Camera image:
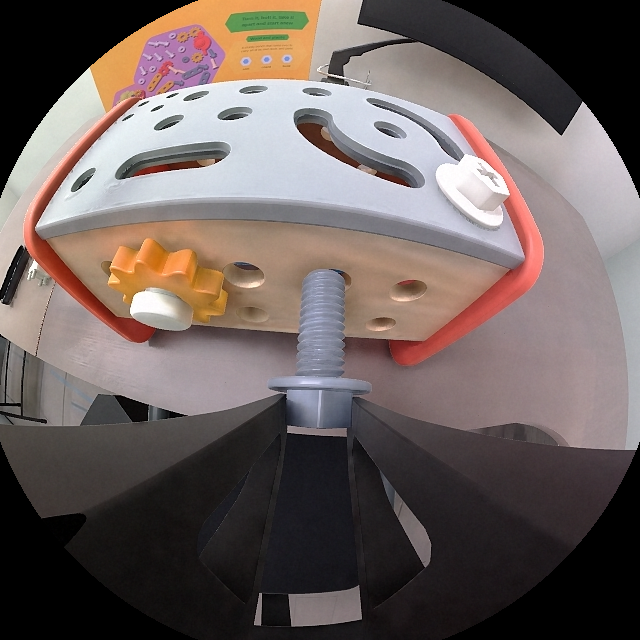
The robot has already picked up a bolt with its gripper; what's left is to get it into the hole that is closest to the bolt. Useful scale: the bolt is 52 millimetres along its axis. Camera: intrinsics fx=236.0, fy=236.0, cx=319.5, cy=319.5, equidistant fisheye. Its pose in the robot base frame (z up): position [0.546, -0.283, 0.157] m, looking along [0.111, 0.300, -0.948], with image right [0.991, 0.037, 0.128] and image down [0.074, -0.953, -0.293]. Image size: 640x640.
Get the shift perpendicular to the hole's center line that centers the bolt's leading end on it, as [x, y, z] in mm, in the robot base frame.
[2.9, -0.9, -5.8]
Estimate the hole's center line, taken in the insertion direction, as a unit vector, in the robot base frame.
[0.00, 0.99, -0.16]
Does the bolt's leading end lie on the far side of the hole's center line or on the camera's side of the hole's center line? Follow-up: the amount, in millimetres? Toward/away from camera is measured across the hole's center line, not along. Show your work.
Leading end at [325, 278], hole at [330, 282]
Gap along the axis ≈ 2.5 mm
Pushed straight in, it lands at [325, 272]
Its miss has a component of 9.5 px towards the camera
Scale that way ≈ 1.52 px/mm
Offset = 9.5 / 1.52 = 6.2 mm
So: 6.2 mm to the camera's side
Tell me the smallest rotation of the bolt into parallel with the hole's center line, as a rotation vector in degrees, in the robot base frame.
[-5, 0, 1]
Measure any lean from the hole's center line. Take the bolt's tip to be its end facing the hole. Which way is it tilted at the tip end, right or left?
right
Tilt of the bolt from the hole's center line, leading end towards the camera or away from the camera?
Towards
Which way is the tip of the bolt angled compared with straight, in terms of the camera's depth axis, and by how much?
Toward the camera, 5°
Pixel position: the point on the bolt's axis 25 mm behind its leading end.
[322, 342]
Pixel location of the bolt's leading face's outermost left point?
[305, 277]
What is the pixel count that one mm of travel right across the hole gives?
2.5
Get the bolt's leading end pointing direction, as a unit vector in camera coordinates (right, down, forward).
[0.04, -0.93, 0.37]
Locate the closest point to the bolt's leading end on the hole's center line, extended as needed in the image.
[330, 287]
